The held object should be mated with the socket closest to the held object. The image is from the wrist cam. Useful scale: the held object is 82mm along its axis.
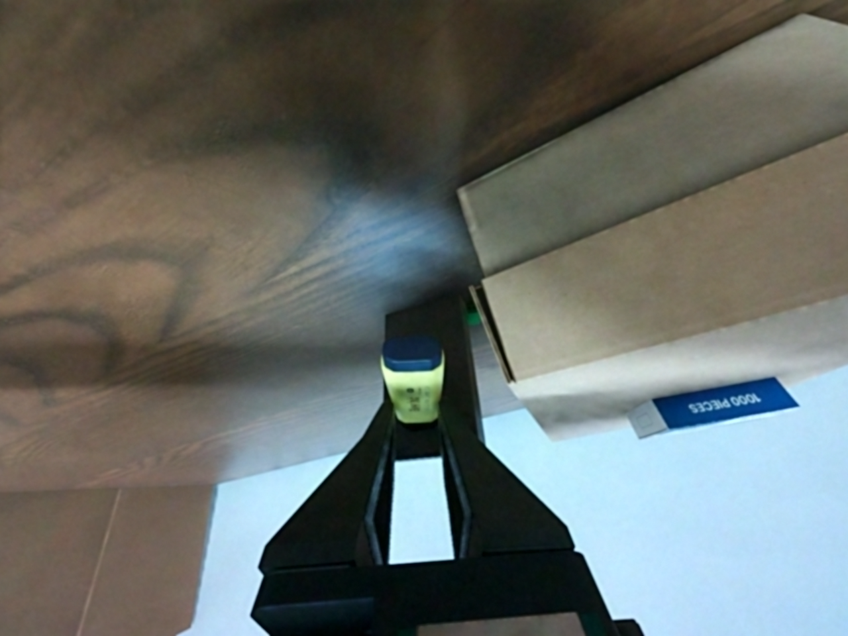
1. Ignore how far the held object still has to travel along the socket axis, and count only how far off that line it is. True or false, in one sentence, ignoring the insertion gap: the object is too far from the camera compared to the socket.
False, it is not too far from the camera.

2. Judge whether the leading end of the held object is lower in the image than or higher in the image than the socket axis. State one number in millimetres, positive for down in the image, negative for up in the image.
-2.5

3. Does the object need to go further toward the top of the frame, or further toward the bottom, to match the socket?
Further toward the bottom

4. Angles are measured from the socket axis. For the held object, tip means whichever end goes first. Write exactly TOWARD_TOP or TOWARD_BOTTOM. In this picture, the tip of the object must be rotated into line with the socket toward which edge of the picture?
TOWARD_TOP

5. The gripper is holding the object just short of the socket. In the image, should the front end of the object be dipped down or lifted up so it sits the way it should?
up

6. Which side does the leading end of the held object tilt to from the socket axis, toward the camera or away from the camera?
away

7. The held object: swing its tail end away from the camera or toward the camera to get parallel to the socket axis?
away

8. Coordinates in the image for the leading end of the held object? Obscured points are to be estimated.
x=417, y=410

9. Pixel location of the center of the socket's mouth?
x=420, y=416

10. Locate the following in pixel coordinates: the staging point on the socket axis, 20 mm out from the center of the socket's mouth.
x=405, y=410

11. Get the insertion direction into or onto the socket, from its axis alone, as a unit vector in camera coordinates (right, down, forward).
[0.42, 0.44, 0.79]

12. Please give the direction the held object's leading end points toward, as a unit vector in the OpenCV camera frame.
[0.00, 0.53, 0.85]

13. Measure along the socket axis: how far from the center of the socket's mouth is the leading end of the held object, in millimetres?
10.8 mm

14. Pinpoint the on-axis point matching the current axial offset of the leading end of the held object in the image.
x=412, y=413

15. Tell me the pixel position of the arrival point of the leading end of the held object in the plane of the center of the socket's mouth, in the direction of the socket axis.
x=425, y=413

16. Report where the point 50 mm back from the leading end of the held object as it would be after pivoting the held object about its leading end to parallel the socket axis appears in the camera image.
x=367, y=389
